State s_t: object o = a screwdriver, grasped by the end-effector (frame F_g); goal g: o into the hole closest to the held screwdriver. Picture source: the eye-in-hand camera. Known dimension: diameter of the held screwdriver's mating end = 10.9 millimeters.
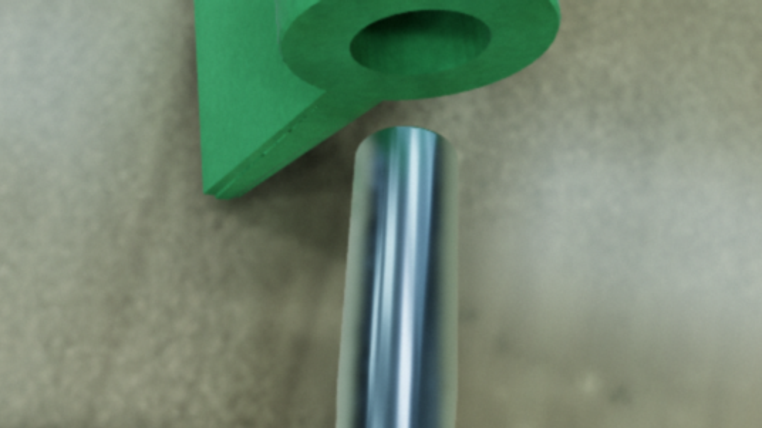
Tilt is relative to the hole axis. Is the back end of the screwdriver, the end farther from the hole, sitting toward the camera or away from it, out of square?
Toward the camera
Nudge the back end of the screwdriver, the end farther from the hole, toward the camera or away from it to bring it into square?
Away from it
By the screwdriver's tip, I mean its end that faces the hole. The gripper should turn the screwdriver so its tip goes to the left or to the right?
So the tip goes to the left.
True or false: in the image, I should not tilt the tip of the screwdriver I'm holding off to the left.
False
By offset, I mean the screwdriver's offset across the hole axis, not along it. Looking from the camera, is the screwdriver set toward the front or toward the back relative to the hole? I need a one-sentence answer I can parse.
It is set toward the back.
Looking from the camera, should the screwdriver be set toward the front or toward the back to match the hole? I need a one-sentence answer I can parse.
It should be set toward the front.
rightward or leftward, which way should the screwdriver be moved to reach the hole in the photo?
rightward
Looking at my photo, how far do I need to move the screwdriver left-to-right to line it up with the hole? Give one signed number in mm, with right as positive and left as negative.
+2.6 mm
